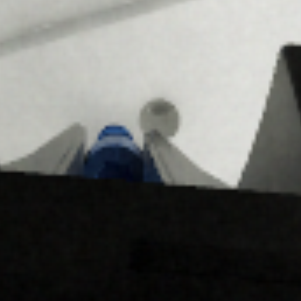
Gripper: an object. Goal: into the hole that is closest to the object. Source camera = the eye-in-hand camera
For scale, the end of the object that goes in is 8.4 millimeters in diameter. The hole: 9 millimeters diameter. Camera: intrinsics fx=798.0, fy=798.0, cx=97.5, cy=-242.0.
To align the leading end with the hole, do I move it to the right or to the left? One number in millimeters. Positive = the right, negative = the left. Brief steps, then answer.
Leading end at (115, 144), hole at (159, 120)
Gap along the axis ≈ 2.8 mm
Pushed straight in, it lands at (115, 138)
Its miss has a component of 43.5 px to the left
Scale that way ≈ 4.59 px/mm
Offset = 43.5 / 4.59 = 9.5 mm
=> 9.5

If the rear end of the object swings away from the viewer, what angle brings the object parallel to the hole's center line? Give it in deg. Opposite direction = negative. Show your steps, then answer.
Leading end at (115, 144)
20 mm back along its center line: (113, 168)
If it were straight, that would be at (111, 191)
The difference has a component of 21.8 px toward the viewer
At about 5.35 px/mm, that's 21.8 / 5.35 = 4.1 mm
Its rear end leans asin(4.1 / 20) = 12° that way, so its leading end points away from the viewer
=> 12

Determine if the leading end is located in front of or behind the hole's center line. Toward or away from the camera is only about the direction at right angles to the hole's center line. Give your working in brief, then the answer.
Leading end at (115, 144), hole at (159, 120)
Gap along the axis ≈ 2.8 mm
Pushed straight in, it lands at (115, 138)
Its miss has a component of 19.5 px away from the viewer
Scale that way ≈ 4.65 px/mm
Offset = 19.5 / 4.65 = 4.2 mm
=> Behind

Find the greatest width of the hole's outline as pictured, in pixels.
42 px

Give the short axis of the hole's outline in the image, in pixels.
41 px

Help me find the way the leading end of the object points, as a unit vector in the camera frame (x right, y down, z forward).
[0.04, 0.24, 0.97]
